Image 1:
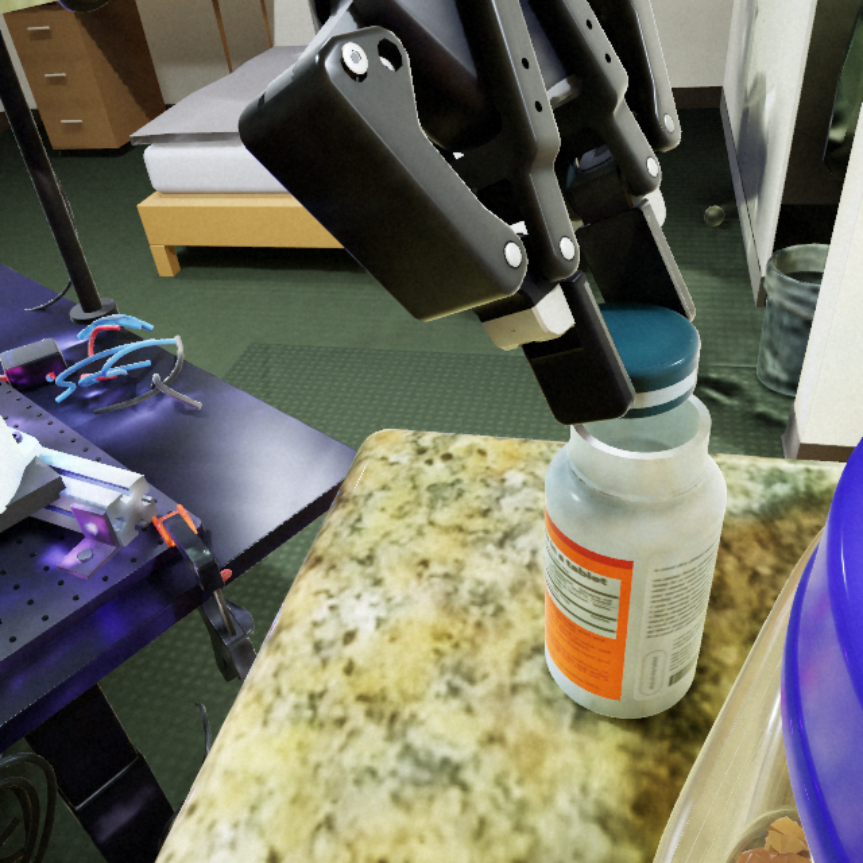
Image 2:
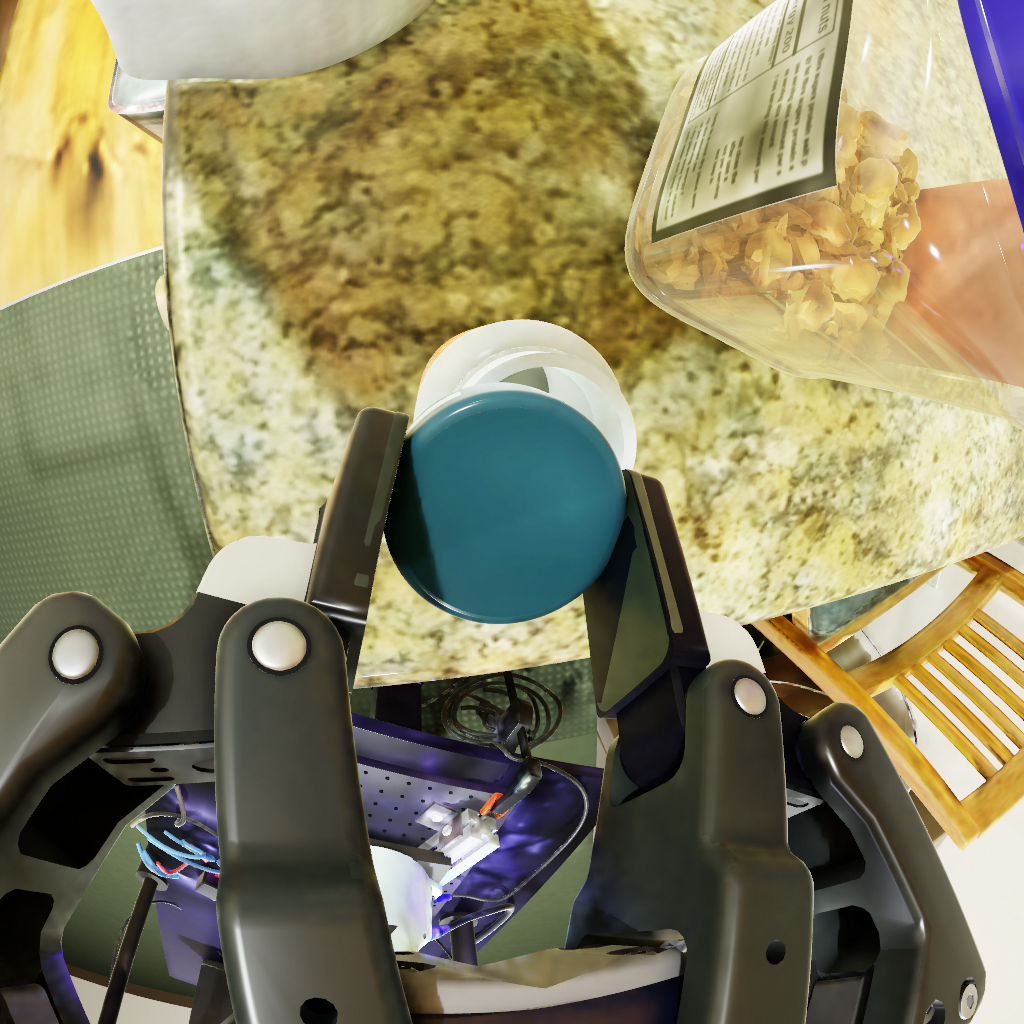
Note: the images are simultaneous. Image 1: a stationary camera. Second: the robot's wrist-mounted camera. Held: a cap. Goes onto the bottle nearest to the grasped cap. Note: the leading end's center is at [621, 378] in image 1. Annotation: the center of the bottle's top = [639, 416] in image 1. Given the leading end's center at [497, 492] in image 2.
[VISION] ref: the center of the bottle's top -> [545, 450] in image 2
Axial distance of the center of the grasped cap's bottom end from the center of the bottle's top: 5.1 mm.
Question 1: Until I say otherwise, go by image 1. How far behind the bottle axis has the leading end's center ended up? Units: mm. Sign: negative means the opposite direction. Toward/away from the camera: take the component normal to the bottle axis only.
+10.2

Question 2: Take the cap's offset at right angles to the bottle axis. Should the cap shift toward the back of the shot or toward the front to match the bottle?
Toward the front
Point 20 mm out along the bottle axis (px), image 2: [575, 478]
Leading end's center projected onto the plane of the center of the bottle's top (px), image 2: [494, 484]
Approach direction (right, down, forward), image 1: [0.09, 0.80, 0.60]
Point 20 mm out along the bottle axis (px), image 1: [645, 351]
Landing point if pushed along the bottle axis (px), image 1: [620, 393]

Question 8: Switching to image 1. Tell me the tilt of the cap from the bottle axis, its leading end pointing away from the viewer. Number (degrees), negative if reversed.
0
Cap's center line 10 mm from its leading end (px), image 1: [623, 346]

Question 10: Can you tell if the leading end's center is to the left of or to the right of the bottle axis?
Left

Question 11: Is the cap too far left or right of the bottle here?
left
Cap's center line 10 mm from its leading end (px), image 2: [505, 511]
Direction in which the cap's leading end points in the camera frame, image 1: [0.10, 0.80, 0.60]
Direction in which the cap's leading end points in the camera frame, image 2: [-0.16, -0.33, 0.93]
